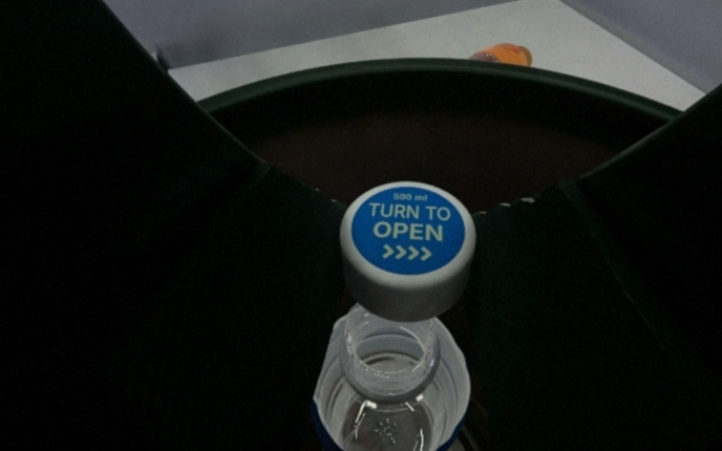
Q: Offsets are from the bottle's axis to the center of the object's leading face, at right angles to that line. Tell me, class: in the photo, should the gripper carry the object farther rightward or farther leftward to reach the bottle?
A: It should carry it farther leftward.
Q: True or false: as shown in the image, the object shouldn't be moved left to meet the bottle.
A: False
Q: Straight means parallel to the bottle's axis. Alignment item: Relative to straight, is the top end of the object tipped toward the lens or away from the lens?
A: The top end is tipped 2.5° away from the lens.
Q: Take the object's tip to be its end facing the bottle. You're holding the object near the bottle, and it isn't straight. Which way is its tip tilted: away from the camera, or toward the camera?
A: toward
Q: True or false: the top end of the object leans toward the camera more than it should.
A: False
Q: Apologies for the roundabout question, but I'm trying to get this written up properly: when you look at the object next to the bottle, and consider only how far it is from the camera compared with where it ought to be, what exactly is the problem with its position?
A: It's too far from the camera
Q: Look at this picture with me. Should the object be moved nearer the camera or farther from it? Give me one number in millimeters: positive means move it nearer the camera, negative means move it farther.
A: +10.2 mm
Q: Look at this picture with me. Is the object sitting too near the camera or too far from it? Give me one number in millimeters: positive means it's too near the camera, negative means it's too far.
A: -10.2 mm
